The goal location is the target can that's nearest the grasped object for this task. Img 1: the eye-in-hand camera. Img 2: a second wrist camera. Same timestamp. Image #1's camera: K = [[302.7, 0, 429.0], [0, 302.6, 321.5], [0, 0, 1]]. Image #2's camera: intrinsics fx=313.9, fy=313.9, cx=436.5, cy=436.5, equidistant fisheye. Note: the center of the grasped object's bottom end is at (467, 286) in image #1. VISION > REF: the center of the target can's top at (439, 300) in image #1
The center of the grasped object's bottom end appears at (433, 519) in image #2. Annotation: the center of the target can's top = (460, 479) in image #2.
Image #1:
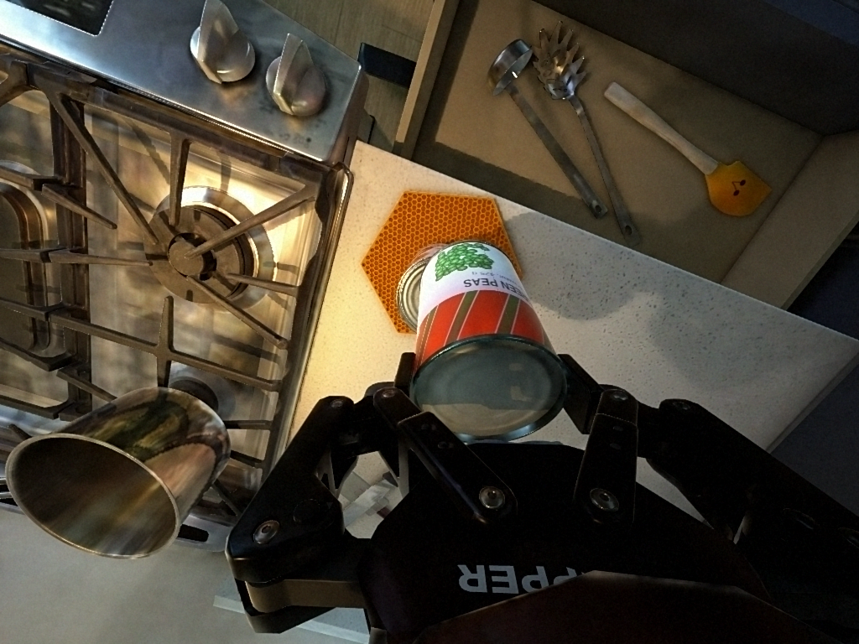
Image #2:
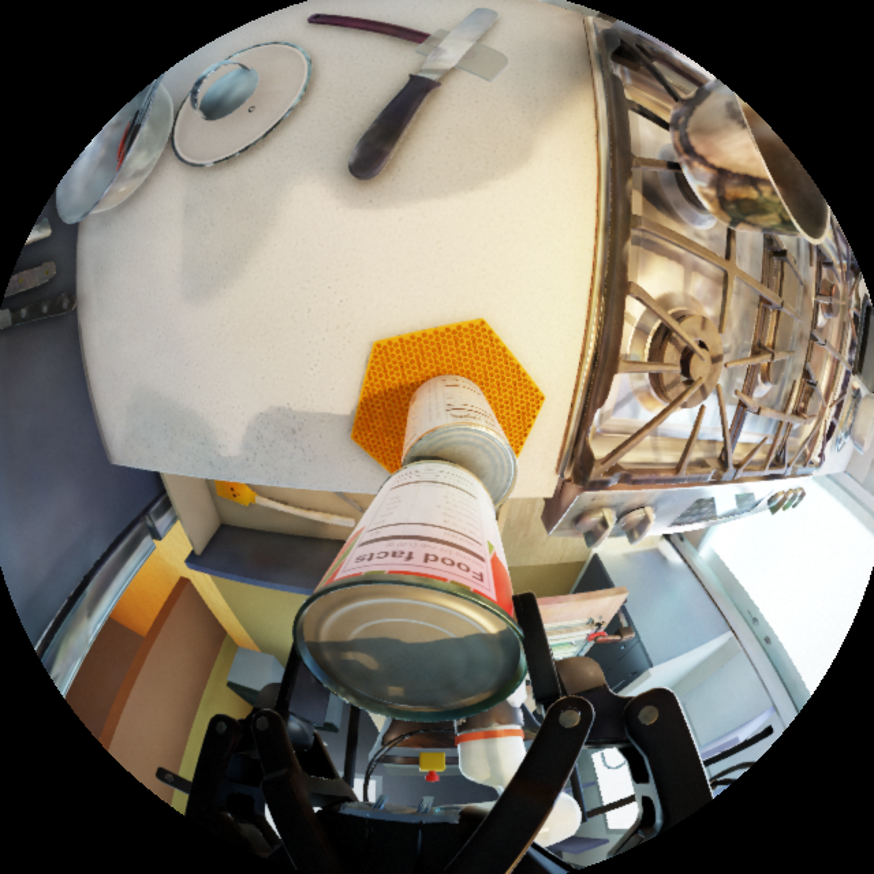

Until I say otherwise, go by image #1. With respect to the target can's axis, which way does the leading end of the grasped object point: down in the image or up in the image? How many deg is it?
Up, 16°
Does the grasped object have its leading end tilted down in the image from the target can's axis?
No
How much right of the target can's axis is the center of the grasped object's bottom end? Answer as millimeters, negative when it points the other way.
21.8
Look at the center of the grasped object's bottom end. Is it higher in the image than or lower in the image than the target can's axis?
Higher
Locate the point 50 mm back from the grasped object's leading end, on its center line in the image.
(474, 323)
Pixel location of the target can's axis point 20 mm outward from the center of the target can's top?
(439, 306)
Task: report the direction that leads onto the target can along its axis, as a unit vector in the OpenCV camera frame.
[0.03, -0.34, 0.94]
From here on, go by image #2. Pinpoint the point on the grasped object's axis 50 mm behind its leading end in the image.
(425, 564)
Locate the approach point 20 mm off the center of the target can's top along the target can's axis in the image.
(463, 498)
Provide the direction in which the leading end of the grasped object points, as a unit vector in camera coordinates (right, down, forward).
[0.06, -0.19, 0.98]
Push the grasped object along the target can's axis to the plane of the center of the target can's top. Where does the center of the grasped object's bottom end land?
(433, 506)
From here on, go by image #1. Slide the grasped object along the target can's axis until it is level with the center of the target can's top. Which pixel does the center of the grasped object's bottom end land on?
(466, 282)
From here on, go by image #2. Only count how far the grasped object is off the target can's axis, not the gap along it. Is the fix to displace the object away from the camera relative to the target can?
No
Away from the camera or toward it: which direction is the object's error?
Away from the camera.
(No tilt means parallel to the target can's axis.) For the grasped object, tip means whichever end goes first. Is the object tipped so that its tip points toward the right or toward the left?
Its tip points toward the right.
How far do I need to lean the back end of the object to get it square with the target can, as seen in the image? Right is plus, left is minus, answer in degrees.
4°
